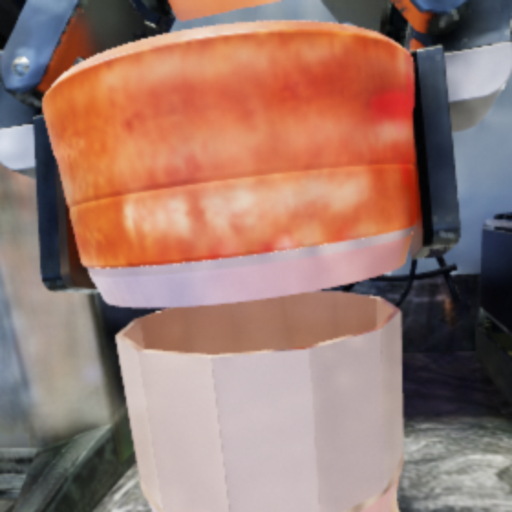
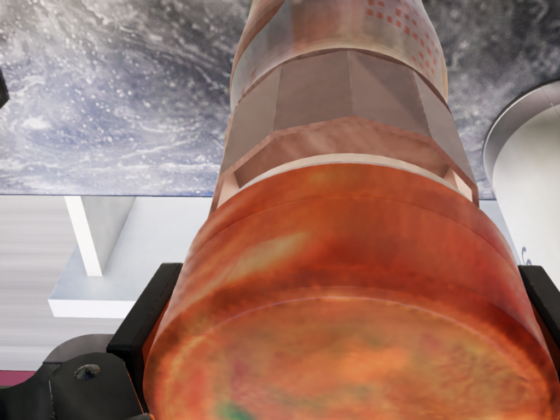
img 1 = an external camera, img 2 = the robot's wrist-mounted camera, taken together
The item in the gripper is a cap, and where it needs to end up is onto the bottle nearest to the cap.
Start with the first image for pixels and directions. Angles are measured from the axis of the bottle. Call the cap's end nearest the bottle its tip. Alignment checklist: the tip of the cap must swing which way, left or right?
left
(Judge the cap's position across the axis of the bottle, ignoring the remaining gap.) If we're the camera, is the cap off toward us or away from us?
toward us
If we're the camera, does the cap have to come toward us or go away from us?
away from us
